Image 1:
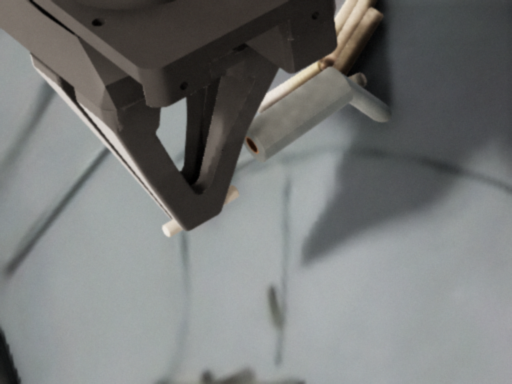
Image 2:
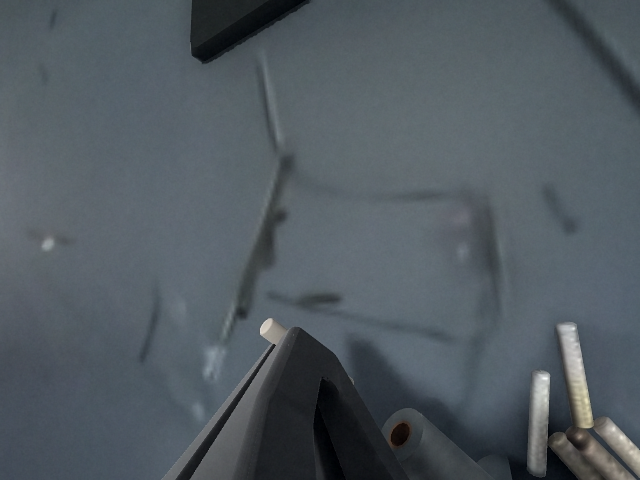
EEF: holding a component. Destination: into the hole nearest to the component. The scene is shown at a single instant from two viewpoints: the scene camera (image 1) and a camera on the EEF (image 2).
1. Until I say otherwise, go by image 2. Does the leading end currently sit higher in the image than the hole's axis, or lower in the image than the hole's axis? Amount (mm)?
higher, 0.4 mm
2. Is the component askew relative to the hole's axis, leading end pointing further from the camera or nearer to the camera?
further
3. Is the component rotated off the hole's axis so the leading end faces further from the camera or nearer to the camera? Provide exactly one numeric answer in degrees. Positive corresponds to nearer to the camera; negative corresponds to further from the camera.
-5
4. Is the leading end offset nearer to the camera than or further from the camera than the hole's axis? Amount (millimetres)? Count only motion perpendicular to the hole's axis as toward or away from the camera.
further, 9.5 mm
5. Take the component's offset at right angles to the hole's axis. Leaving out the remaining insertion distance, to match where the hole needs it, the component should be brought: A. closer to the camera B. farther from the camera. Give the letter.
A
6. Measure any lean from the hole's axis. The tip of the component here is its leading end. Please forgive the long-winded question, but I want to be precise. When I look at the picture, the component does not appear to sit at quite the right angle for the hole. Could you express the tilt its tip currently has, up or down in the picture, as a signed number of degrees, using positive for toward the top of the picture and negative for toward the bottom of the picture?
+3°
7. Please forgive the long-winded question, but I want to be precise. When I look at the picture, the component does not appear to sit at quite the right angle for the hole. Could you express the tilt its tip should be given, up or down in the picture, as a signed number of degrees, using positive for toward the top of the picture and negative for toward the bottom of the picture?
-3°
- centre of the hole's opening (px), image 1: (251, 145)
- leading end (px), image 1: (235, 190)
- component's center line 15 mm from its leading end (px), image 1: (198, 212)
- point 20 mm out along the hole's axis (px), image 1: (203, 178)
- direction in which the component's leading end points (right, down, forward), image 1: [0.80, -0.47, 0.37]
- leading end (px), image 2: (348, 387)
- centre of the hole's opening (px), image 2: (400, 434)
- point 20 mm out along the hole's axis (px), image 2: (342, 384)
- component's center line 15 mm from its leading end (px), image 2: (306, 355)
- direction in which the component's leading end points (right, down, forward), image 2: [0.70, 0.63, 0.34]
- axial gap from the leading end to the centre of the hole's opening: 12.6 mm
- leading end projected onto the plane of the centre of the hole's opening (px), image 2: (381, 416)
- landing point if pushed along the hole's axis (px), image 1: (265, 169)
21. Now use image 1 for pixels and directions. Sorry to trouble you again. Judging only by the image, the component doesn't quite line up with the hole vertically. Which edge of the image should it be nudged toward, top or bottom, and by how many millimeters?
Top, 9.1 mm
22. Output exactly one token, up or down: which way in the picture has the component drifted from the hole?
down
